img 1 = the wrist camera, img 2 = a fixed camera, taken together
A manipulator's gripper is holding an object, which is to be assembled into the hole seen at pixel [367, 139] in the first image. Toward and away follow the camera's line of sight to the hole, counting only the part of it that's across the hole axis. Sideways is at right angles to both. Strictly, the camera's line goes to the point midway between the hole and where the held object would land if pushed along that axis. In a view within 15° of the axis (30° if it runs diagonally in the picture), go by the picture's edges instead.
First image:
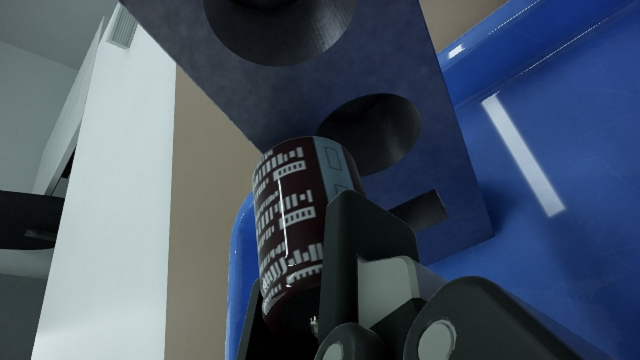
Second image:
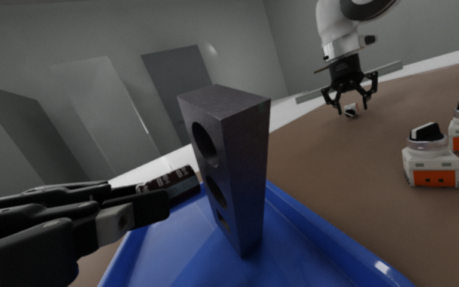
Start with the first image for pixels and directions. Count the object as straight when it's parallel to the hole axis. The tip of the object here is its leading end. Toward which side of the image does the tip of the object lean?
Right
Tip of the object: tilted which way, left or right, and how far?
2.3° to the right
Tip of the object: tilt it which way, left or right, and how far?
2.3° to the left
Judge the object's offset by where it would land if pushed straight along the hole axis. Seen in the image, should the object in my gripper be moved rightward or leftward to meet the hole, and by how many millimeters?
Rightward, 21 mm
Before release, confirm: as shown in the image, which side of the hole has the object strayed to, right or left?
Left
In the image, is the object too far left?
Yes
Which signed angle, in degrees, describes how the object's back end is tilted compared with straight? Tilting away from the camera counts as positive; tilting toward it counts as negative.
-4.7°
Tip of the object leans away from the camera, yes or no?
Yes
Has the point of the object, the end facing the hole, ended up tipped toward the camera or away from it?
Away from it
